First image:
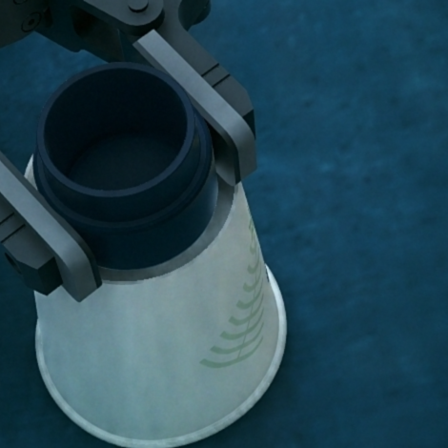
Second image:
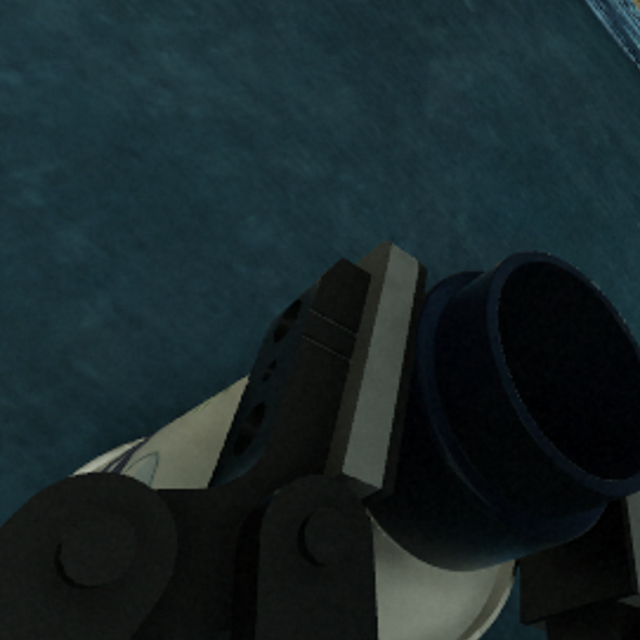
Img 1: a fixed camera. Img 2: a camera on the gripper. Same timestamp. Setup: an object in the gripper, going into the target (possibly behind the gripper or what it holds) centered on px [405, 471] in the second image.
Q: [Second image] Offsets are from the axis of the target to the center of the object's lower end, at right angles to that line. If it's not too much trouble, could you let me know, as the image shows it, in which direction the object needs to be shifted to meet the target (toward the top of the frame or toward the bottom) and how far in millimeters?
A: Toward the bottom of the frame, 2.3 mm
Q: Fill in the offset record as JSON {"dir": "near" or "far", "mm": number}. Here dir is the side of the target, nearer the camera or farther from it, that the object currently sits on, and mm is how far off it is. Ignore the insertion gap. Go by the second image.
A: {"dir": "far", "mm": 5.4}
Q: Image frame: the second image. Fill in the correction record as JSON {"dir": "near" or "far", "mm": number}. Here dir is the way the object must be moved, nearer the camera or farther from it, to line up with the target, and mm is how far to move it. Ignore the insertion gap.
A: {"dir": "near", "mm": 5.4}
